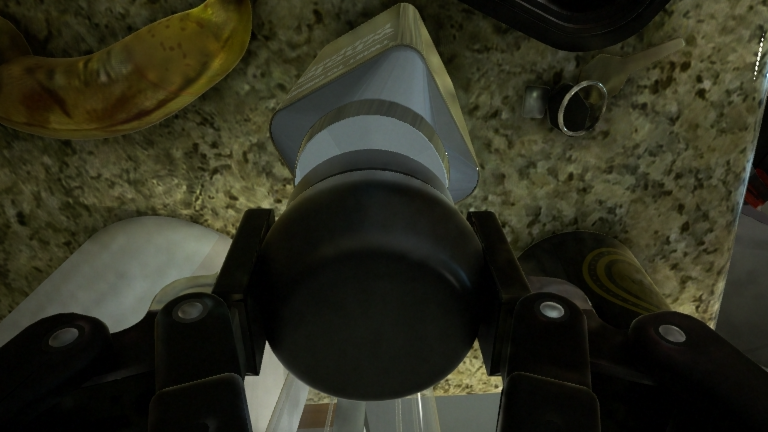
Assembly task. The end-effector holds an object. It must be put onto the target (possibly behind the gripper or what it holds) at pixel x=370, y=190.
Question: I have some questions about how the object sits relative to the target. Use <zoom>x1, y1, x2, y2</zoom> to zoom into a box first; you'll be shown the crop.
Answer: <zoom>210, 30, 530, 350</zoom>
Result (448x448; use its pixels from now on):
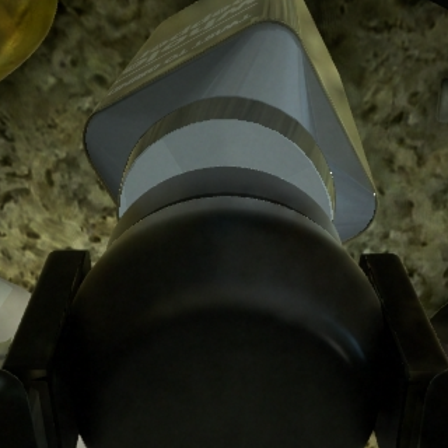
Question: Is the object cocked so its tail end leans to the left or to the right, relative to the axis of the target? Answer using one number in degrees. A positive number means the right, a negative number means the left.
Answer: 4
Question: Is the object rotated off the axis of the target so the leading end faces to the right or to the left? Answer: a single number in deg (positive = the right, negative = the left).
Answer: -4
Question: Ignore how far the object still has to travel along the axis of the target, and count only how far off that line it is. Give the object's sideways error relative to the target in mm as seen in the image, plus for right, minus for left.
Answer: +1 mm
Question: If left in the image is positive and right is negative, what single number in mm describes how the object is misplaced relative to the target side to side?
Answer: -1 mm
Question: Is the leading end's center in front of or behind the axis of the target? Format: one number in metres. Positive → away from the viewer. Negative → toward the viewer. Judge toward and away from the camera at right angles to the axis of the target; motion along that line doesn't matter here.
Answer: 0.010
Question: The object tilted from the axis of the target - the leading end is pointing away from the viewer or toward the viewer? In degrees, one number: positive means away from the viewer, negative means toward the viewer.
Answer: 0
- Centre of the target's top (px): (224, 224)
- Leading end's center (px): (225, 277)
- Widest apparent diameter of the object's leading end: 240 px
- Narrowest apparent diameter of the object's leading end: 208 px
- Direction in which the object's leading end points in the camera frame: [-0.04, -0.48, 0.88]
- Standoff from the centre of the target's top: 0.002 m
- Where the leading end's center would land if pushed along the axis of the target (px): (225, 271)
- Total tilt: 4 degrees
